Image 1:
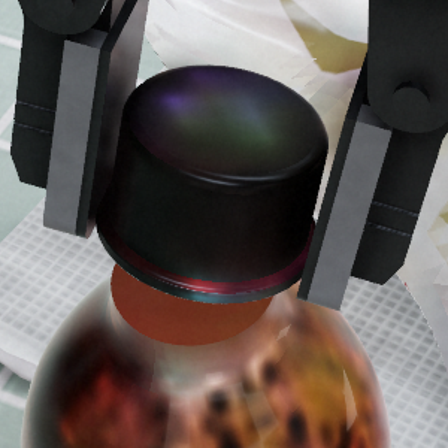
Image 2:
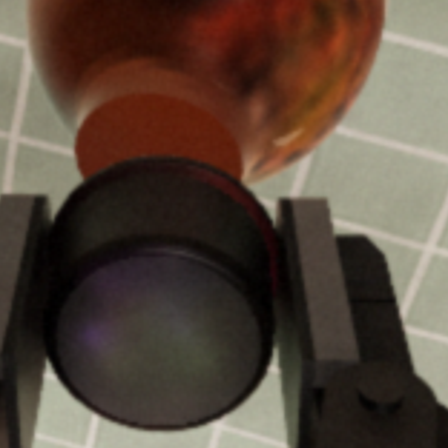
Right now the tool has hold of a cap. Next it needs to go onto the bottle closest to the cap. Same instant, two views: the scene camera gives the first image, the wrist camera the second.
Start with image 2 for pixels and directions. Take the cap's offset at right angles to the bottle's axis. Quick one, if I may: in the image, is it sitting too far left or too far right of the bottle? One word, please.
right

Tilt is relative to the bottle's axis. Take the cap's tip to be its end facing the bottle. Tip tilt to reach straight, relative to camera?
14.4° toward the camera.

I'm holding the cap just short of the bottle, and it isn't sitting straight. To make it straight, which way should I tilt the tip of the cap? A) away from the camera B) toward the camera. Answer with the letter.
B

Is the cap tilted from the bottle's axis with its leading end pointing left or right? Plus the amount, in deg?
left, 5.2°

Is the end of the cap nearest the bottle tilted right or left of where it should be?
left

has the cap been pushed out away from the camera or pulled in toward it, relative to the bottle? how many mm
pushed out away from the camera, 3 mm

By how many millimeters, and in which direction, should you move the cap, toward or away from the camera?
3 mm toward the camera

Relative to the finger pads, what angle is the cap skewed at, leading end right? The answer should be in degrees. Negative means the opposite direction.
1.1
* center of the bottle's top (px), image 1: (193, 279)
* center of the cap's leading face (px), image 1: (206, 231)
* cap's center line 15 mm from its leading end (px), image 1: (221, 151)
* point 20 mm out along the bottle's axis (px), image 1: (186, 195)
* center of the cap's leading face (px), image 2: (163, 257)
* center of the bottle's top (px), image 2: (157, 161)
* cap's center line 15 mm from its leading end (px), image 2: (159, 316)
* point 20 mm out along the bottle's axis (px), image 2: (131, 251)
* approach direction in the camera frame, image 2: [0.22, -0.56, 0.80]
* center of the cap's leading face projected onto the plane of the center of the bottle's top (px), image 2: (182, 182)
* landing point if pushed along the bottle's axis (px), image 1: (211, 301)
